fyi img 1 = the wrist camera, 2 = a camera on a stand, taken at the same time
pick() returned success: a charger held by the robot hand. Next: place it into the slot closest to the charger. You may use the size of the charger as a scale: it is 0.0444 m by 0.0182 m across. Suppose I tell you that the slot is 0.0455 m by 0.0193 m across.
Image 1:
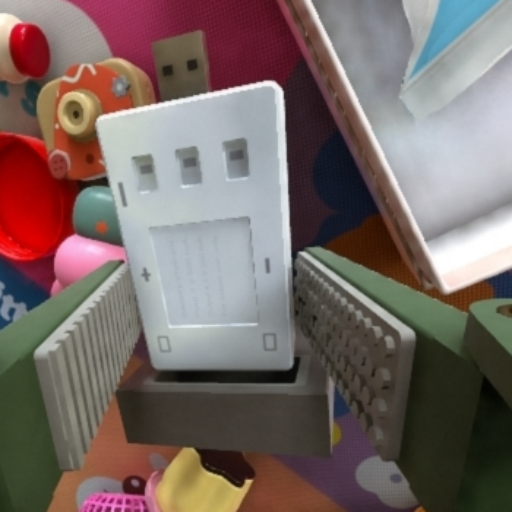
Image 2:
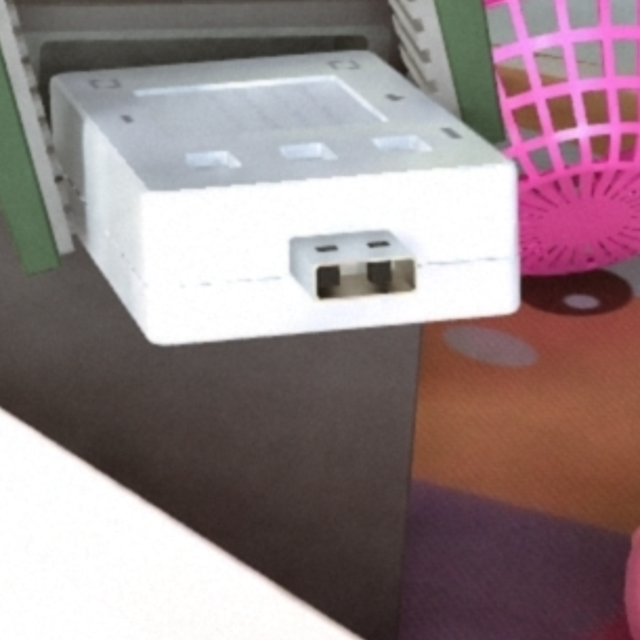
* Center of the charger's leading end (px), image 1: (224, 356)
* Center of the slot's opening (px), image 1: (226, 369)
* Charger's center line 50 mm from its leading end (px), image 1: (202, 197)
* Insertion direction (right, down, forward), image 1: [0.16, 0.93, 0.32]
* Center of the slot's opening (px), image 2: (202, 105)
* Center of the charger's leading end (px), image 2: (212, 126)
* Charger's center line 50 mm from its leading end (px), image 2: (293, 210)
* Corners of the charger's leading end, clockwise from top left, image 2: (48, 72), (369, 47), (373, 178), (54, 205)
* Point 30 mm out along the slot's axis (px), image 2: (257, 181)
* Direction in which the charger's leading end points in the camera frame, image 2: [-0.17, -0.20, 0.96]
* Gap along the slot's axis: 4 mm
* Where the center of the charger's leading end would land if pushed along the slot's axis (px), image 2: (206, 117)
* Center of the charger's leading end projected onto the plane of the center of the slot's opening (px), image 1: (225, 367)
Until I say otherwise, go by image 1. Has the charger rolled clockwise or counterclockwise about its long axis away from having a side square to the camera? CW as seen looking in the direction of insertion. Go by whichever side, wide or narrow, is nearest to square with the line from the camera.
Clockwise
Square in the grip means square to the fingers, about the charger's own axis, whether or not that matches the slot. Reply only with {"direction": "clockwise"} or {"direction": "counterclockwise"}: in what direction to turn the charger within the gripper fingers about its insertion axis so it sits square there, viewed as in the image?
{"direction": "counterclockwise"}
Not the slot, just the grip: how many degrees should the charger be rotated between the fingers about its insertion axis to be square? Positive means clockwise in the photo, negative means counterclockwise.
-13°
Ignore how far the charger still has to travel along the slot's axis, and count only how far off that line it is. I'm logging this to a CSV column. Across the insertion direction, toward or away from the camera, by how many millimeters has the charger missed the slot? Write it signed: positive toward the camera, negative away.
-2
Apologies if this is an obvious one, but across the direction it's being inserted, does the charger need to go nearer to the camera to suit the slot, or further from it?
nearer
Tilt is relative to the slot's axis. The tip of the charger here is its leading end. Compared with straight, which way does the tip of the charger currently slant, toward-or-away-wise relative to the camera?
Away from the camera
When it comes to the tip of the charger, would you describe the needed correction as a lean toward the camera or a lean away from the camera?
Toward
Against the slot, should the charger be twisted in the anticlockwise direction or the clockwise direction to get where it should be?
clockwise
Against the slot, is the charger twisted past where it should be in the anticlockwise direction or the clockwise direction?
anticlockwise
